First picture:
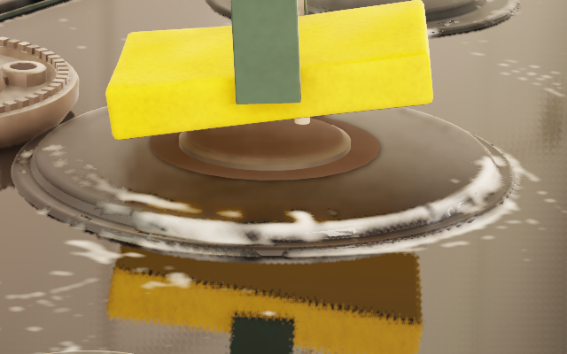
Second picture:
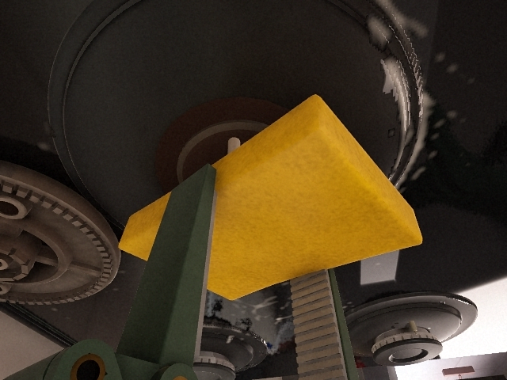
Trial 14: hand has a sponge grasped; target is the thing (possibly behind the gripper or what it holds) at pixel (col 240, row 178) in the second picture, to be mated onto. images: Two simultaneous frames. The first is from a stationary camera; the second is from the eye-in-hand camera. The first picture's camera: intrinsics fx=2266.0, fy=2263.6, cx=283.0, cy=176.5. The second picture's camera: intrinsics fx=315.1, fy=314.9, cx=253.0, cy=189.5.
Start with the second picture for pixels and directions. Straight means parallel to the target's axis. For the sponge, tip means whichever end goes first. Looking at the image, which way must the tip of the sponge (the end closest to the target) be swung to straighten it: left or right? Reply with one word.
left

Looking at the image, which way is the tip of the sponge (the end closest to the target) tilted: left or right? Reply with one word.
right

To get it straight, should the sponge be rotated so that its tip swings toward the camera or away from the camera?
Away from the camera

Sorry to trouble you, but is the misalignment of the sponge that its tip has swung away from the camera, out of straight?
No

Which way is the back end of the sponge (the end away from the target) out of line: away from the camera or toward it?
Away from the camera

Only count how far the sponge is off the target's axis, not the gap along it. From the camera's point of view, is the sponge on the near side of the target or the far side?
The far side.

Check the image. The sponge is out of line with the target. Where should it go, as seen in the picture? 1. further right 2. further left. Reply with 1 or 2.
2
